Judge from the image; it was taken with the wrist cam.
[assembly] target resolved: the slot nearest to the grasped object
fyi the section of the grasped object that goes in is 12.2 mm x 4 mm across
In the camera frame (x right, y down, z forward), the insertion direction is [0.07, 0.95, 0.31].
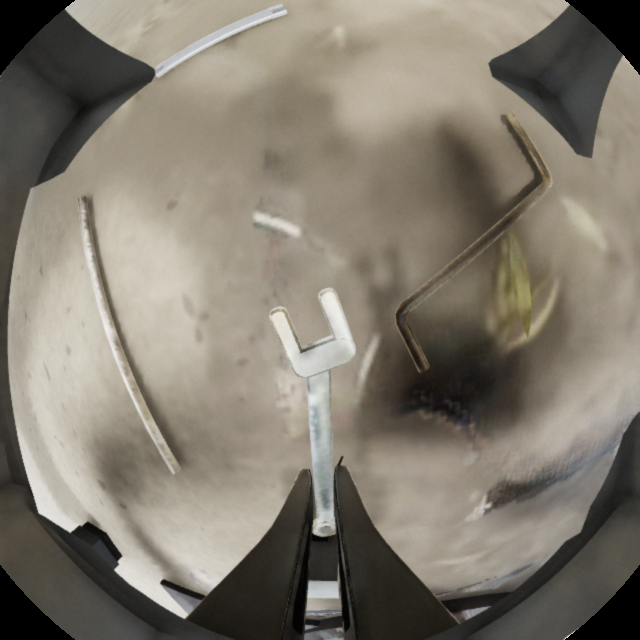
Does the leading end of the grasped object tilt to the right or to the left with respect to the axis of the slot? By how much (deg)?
Left, 2°
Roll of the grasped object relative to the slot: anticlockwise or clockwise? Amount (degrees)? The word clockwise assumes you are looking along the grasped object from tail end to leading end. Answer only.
Anticlockwise, 9°
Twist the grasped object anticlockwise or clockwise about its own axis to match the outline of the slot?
Clockwise
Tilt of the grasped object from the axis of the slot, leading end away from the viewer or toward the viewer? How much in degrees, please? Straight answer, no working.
Toward, 3°
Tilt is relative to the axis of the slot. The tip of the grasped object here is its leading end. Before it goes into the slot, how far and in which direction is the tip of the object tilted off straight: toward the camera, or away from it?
3° toward the camera
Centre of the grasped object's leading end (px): (325, 533)
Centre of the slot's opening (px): (313, 536)
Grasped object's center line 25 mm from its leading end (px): (324, 503)
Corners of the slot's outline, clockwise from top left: (300, 531), (328, 532), (328, 541), (299, 540)
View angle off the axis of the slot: 27°
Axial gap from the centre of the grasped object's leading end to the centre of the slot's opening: 3.7 mm
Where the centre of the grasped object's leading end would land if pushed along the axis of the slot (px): (326, 536)
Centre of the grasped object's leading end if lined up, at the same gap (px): (313, 533)
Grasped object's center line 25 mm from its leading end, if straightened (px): (322, 505)
